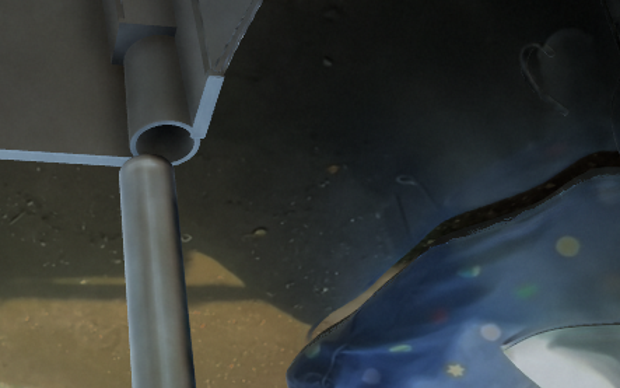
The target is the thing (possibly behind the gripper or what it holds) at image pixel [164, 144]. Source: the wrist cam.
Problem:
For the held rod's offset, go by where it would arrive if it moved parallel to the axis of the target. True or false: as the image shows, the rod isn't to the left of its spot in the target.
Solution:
False
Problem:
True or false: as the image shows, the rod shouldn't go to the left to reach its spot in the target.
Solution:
True
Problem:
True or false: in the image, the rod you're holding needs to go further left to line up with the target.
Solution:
False
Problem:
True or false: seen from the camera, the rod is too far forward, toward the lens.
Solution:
False
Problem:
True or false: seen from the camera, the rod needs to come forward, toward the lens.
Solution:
True
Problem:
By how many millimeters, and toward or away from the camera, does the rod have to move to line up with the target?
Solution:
2.3 mm toward the camera.
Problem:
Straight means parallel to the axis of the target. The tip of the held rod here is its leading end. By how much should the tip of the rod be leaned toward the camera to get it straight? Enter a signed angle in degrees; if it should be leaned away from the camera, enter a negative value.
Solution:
4°
